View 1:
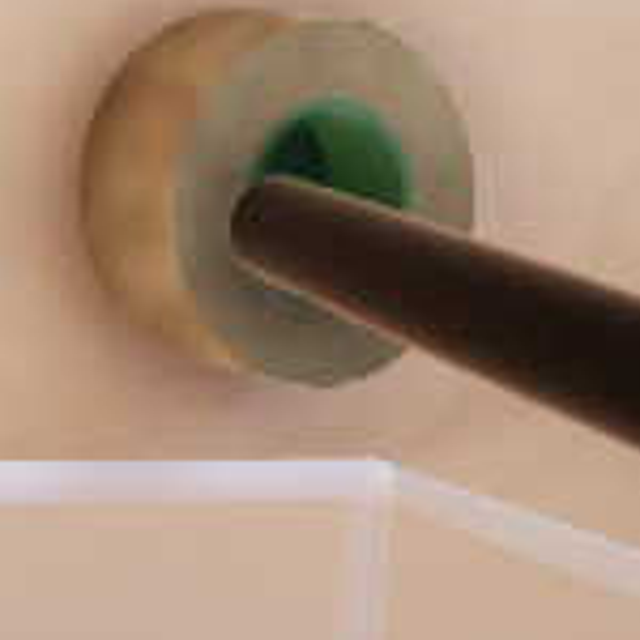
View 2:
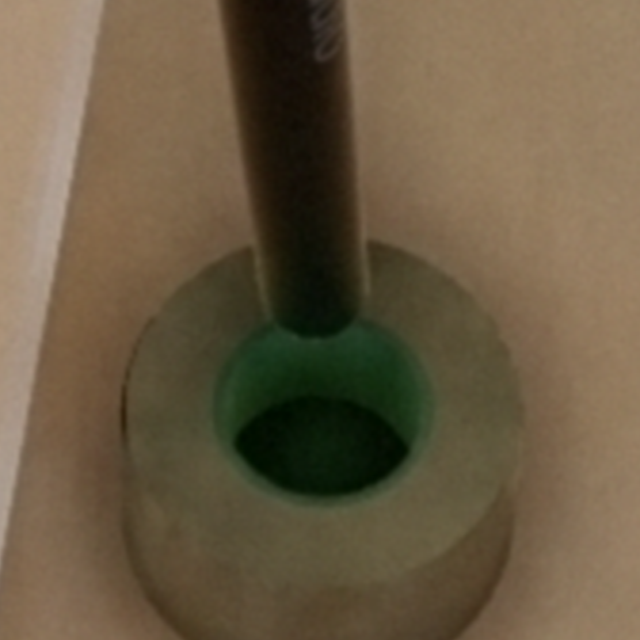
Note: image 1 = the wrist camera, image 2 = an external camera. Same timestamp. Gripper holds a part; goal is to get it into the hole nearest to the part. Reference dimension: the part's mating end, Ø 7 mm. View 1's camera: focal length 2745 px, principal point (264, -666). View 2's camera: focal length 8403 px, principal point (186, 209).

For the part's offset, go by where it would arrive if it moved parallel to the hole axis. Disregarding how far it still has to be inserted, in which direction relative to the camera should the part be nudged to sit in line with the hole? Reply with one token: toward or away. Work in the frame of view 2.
toward
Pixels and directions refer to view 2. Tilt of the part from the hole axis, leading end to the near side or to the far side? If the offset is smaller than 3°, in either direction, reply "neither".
neither
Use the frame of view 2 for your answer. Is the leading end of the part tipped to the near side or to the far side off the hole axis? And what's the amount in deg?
1° to the near side
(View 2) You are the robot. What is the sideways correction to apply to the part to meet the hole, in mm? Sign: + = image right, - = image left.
+0.7 mm
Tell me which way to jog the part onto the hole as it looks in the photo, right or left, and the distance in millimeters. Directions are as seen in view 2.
Right, 0.7 millimeters
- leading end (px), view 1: (261, 220)
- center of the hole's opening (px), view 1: (329, 200)
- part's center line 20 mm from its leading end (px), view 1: (414, 283)
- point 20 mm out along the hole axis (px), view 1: (489, 232)
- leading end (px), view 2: (316, 304)
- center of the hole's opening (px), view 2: (323, 408)
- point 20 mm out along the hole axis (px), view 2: (330, 258)
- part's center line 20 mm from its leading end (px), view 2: (297, 144)
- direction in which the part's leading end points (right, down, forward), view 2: [0.07, 0.49, 0.87]
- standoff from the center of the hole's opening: 1.7 mm
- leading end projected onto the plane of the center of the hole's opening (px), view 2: (315, 316)
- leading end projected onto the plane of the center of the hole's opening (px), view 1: (249, 218)
